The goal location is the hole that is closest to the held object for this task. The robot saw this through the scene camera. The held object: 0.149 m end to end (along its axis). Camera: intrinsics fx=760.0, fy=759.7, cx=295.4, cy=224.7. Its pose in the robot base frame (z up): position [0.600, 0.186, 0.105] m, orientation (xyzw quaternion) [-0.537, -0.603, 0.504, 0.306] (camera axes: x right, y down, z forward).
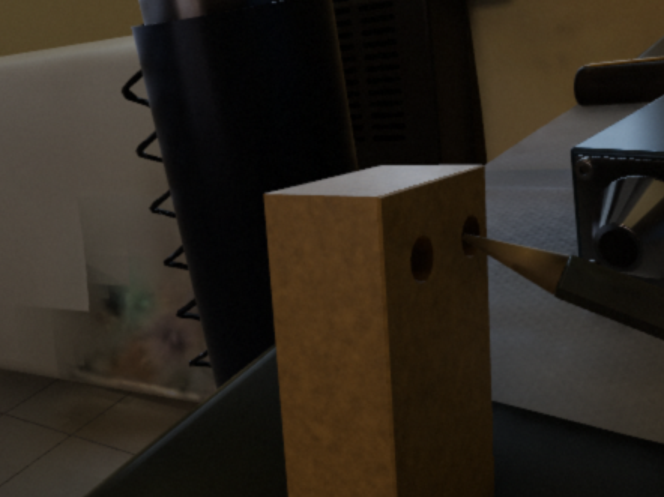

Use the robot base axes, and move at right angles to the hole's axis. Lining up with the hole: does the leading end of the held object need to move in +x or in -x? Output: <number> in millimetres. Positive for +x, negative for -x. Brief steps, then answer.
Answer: Move down in the image ≈ 4.1 mm, along [0.37, -0.15, -0.92]
Move away from the camera ≈ -5.0 mm, along [-0.85, 0.34, -0.40]
x: 4.1 × 0.37 + -5.0 × -0.85 = 5.8 mm
Answer: 5.8

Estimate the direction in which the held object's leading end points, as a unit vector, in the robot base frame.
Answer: [-0.20, -0.90, 0.39]

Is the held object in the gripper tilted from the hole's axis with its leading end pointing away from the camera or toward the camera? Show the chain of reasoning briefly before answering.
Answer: If it were straight, the held object would be seen about 66° from end-on
It's seen about 83° from end-on
Its tail end leans 83 - 66 = 17° away from the camera, so its leading end points toward the camera
Answer: Toward

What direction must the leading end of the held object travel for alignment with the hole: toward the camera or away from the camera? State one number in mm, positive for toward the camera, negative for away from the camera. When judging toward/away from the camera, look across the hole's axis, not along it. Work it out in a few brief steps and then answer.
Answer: Leading end at (463, 236), hole at (422, 259)
Gap along the axis ≈ 4.6 mm
Pushed straight in, it lands at (437, 235)
Its miss has a component of 13.8 px away from the camera
Scale that way ≈ 2.76 px/mm
Offset = 13.8 / 2.76 = 5.0 mm
Answer: 5.0

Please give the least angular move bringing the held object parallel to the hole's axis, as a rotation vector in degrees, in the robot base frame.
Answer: [22, -9, -8]
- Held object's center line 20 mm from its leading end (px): (586, 284)
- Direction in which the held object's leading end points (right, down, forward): [-0.88, -0.36, 0.32]
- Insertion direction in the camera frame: [-0.80, -0.04, 0.59]
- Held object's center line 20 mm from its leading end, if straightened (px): (591, 243)
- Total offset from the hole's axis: 6.5 mm
